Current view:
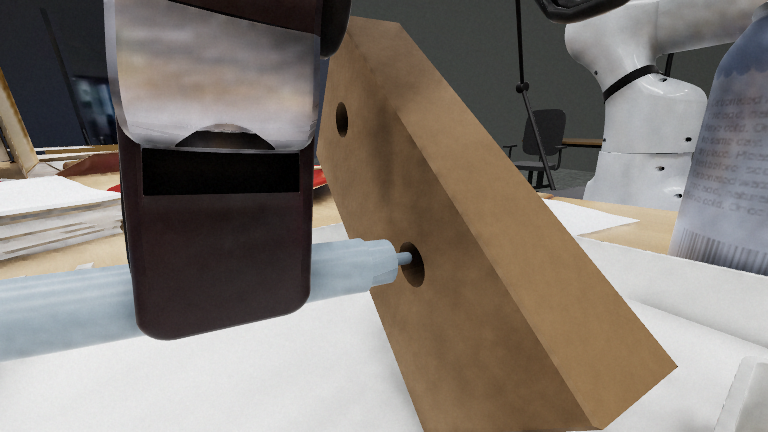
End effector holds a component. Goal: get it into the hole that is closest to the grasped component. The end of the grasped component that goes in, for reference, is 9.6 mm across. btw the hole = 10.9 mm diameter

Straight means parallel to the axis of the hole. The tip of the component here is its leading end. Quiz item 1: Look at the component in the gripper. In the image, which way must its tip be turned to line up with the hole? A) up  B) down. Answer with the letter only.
A
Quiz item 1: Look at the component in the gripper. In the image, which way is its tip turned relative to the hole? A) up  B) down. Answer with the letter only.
B
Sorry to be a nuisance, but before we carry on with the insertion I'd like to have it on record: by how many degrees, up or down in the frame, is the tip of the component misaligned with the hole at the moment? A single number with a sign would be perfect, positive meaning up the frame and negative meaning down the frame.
-5°
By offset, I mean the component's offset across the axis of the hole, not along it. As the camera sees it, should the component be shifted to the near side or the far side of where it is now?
the far side
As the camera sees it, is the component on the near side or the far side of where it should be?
the near side
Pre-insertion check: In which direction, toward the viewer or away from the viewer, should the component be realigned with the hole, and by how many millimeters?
Away from the viewer, 1 mm
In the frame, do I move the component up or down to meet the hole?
down
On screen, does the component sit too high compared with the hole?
Yes
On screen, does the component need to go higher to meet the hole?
No
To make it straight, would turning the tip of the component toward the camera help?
Yes
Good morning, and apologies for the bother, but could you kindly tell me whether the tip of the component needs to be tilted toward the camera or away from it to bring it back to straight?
Toward
